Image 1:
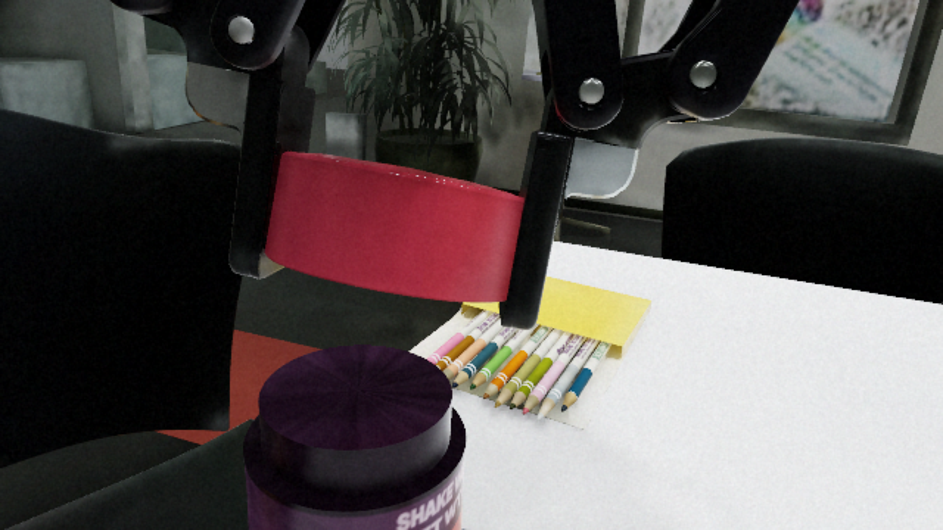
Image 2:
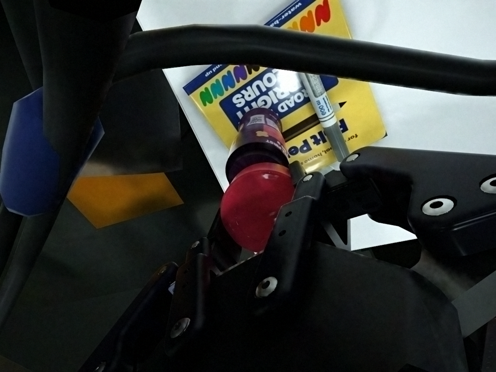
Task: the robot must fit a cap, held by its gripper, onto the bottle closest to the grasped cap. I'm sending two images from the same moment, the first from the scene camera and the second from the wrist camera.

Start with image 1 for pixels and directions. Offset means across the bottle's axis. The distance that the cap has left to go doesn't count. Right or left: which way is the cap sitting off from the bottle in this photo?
right

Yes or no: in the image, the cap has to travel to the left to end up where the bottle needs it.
Yes

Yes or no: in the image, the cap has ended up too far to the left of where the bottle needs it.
No

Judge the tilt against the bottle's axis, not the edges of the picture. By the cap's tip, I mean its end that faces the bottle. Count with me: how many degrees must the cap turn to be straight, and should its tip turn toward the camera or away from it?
14 degrees, away from the camera.

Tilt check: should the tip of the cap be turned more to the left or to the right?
right

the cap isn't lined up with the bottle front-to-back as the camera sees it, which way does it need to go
back, away from the camera
